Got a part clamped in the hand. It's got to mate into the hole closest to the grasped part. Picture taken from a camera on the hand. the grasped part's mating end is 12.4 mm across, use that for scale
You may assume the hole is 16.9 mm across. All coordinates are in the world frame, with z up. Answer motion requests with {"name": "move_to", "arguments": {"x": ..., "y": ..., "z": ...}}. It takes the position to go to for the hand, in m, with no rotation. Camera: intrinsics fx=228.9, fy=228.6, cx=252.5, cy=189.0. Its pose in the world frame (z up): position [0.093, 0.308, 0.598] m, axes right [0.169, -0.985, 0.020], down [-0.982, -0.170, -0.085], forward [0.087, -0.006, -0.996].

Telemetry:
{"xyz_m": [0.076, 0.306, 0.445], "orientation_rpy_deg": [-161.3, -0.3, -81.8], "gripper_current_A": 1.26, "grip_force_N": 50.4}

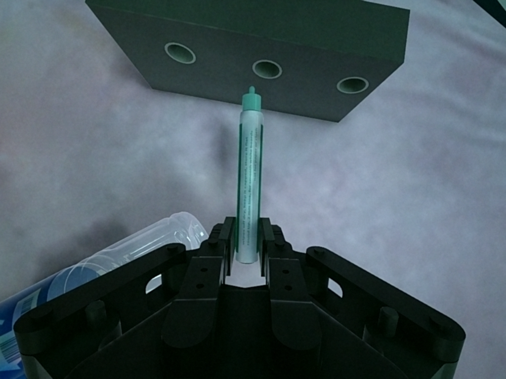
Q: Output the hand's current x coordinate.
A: 0.076 m
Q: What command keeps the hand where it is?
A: {"name": "move_to", "arguments": {"x": 0.076, "y": 0.306, "z": 0.445}}
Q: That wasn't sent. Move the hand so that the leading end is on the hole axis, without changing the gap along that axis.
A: {"name": "move_to", "arguments": {"x": 0.076, "y": 0.298, "z": 0.445}}
